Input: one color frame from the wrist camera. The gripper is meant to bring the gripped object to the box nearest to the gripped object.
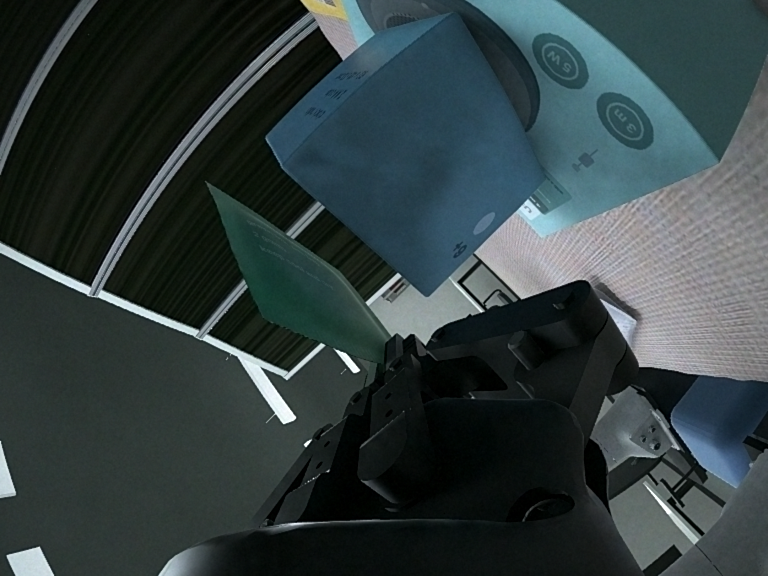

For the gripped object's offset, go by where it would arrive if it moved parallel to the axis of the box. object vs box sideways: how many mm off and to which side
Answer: 14.1 mm, right

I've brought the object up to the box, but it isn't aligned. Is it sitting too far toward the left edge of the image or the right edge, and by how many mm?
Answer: The right edge, 14.1 mm

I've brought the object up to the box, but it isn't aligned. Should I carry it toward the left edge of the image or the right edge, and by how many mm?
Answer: The left edge, 14.1 mm
